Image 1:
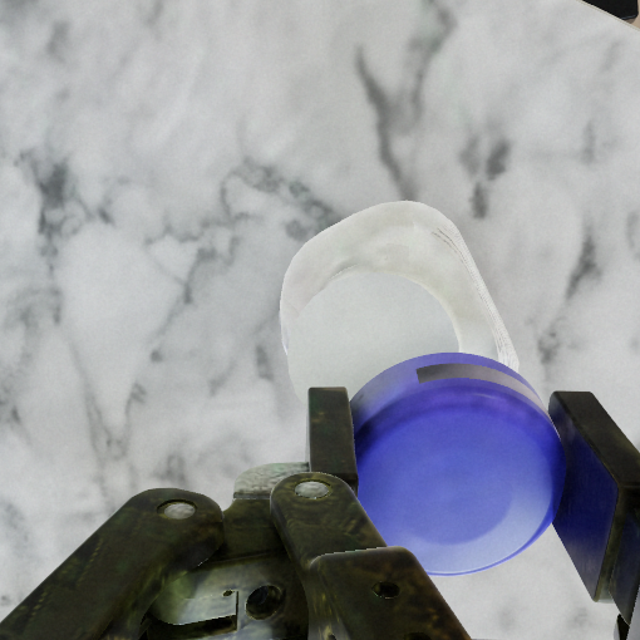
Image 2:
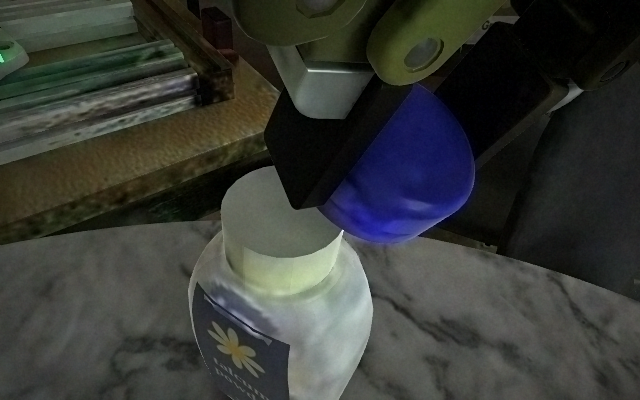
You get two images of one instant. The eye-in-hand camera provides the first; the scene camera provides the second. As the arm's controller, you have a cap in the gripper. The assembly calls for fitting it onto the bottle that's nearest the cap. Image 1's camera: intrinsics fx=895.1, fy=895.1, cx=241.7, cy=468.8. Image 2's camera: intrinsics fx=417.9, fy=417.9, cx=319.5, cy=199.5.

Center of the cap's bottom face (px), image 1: (439, 445)
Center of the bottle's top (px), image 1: (371, 358)
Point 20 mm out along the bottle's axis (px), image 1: (358, 369)
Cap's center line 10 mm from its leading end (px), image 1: (446, 473)
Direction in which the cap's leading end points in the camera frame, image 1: [0.05, -0.53, 0.85]
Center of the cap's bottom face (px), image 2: (368, 172)
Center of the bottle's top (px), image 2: (285, 206)
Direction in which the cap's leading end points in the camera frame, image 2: [-0.41, 0.47, 0.78]
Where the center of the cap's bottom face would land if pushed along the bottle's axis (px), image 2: (356, 223)
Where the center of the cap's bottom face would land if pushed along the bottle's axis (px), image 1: (443, 427)
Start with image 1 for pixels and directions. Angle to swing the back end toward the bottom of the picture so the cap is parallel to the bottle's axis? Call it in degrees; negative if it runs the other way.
-19
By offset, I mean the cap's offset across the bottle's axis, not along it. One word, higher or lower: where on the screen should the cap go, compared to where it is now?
higher
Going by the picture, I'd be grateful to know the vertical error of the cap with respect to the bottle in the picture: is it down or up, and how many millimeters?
Down, 14.0 mm
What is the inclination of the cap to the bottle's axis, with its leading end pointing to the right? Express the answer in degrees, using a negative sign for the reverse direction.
-11
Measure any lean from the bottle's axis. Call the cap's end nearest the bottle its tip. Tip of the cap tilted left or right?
Left
